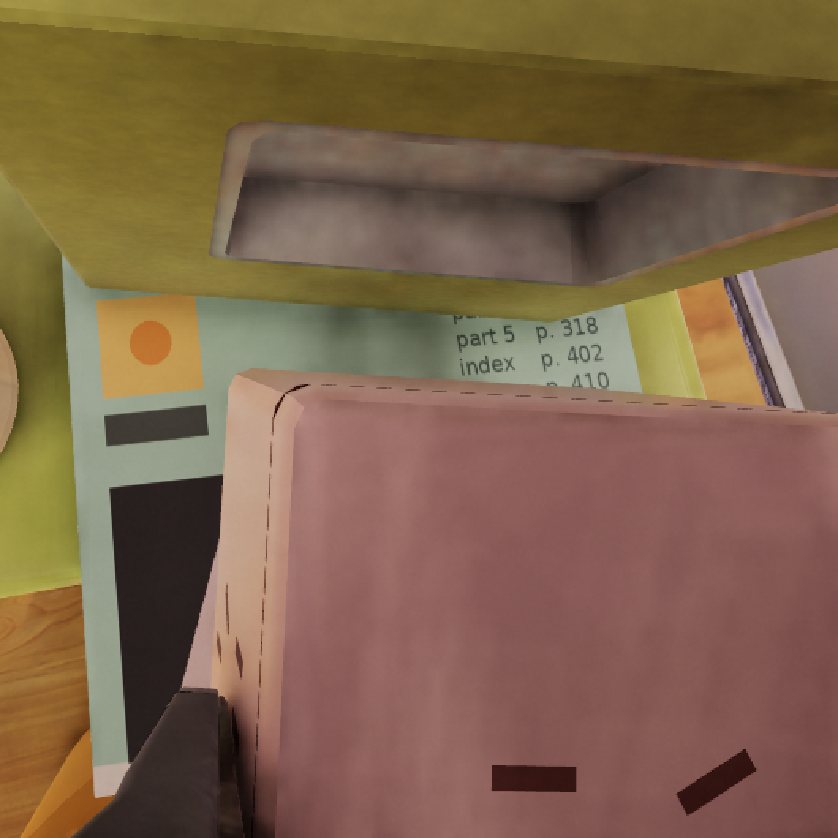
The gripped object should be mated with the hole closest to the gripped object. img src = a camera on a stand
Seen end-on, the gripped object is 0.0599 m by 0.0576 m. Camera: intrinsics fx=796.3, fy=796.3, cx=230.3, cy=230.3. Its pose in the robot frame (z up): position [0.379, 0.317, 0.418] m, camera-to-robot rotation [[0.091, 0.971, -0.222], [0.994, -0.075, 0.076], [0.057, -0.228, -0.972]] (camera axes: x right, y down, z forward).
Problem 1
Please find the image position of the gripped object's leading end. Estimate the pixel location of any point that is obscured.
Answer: (496, 387)
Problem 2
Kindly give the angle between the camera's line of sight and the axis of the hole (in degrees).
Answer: 76°
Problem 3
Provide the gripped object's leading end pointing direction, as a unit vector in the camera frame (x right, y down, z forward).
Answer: [0.06, -0.99, 0.15]
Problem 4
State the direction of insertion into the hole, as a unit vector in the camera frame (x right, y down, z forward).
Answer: [0.07, -0.97, 0.23]
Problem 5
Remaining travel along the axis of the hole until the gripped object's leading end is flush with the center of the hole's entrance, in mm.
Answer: 21 mm
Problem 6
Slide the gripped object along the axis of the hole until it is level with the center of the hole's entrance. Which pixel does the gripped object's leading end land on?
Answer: (494, 216)
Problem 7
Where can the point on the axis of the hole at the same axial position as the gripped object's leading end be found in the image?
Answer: (472, 389)
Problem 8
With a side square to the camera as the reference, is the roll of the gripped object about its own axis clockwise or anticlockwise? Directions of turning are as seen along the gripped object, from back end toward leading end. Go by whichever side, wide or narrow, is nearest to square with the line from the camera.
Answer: clockwise
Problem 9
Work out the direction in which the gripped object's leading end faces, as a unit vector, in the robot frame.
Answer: [-0.99, 0.14, 0.09]
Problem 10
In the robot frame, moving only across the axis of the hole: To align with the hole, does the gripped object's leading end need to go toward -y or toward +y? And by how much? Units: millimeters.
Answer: 0 mm
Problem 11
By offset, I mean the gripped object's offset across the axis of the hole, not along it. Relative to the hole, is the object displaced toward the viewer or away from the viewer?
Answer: Toward the viewer
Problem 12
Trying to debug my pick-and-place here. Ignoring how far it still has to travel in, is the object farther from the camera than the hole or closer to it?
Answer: Closer
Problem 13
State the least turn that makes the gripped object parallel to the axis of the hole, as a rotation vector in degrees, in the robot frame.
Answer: [-1, -5, -1]
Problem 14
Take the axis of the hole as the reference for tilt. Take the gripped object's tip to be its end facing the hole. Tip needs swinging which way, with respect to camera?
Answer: Away from the camera.
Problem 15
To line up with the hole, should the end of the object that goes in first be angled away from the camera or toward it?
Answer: away
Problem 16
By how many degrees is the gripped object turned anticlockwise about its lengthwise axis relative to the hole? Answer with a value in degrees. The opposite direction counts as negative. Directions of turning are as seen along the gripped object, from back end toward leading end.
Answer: -2
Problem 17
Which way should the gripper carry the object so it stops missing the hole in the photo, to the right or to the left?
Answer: It should carry it to the left.
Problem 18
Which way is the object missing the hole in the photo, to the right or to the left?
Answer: It's missing it to the right.
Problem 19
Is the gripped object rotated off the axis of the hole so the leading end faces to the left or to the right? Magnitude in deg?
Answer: right, 1°
